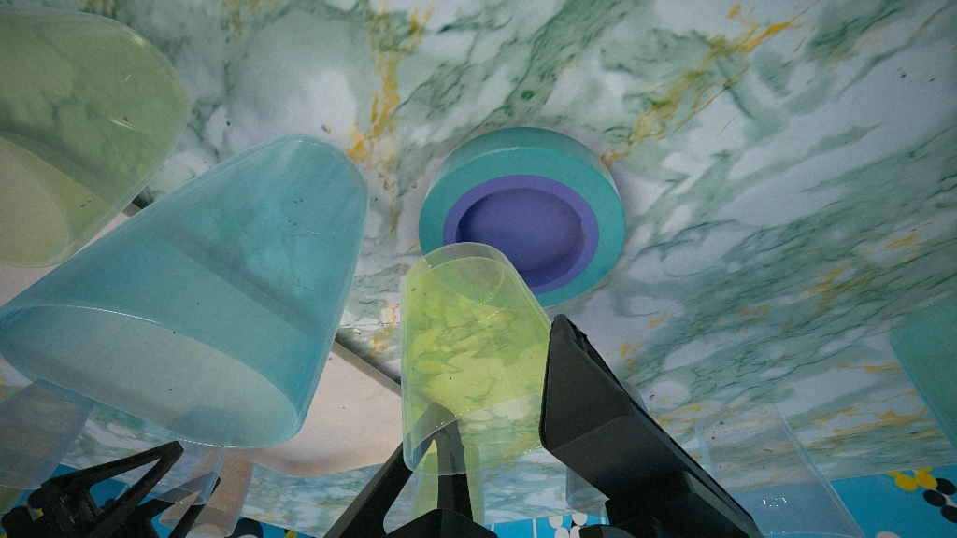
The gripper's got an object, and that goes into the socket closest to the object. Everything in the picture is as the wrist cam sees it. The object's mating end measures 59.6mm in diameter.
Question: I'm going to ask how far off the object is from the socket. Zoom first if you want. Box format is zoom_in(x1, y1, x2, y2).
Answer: zoom_in(290, 120, 660, 490)
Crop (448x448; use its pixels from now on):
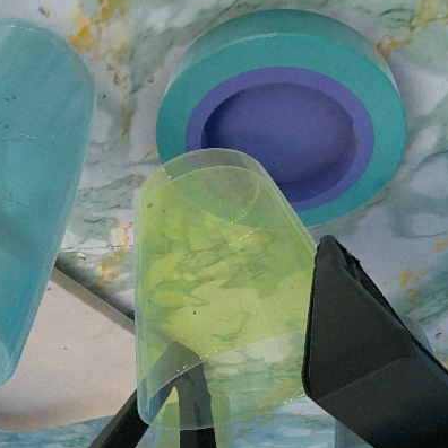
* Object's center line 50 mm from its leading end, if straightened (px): [184, 298]
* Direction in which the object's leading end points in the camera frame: [-0.27, -0.72, 0.64]
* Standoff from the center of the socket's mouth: 9.3 mm
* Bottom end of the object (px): [202, 194]
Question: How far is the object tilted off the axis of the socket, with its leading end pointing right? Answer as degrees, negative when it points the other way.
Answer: -20.1
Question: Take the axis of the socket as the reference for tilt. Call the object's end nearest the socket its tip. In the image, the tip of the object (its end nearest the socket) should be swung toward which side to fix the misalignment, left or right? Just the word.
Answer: right
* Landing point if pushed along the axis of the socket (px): [204, 179]
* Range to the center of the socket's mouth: 18.5 cm
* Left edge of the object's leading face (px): [136, 206]
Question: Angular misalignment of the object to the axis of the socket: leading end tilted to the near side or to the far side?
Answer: Near side
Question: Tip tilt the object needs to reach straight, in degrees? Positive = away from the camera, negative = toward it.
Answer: +4.2°
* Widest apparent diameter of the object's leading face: 132 px
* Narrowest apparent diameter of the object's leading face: 83 px
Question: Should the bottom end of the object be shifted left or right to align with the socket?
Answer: Right
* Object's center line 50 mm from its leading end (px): [235, 300]
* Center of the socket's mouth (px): [277, 150]
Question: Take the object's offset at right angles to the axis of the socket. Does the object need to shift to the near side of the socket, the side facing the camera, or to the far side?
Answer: near
